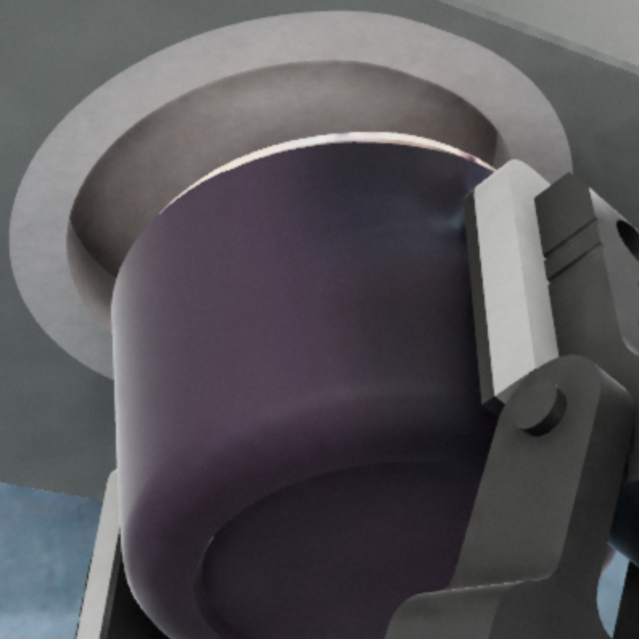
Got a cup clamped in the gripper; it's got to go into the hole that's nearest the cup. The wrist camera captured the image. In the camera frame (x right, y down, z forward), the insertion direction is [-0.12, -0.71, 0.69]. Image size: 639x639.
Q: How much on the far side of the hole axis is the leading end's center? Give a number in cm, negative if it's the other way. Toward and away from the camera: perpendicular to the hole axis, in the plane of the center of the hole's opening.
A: 0.3

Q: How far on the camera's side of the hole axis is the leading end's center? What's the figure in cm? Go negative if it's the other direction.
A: -0.3

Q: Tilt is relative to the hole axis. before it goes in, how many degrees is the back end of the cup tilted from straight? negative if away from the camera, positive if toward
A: +3°

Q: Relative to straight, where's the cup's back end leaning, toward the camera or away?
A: It's leaning toward the camera.

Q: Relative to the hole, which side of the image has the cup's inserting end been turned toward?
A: Right

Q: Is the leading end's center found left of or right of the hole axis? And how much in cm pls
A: Right, 0.4 cm

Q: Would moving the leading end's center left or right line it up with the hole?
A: Left

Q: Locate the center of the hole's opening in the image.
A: (294, 235)

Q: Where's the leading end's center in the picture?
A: (337, 294)

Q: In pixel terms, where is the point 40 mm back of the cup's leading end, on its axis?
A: (379, 553)

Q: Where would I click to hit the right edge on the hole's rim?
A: (518, 187)

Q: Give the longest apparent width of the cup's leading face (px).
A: 435 px

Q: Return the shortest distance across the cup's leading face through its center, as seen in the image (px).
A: 302 px

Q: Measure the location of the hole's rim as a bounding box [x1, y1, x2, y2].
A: [68, 61, 517, 376]

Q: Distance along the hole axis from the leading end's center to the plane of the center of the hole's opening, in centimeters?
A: 0.9 cm

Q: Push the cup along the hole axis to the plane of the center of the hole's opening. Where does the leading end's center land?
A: (326, 244)

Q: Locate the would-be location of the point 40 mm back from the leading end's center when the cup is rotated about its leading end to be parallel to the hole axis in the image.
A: (397, 560)
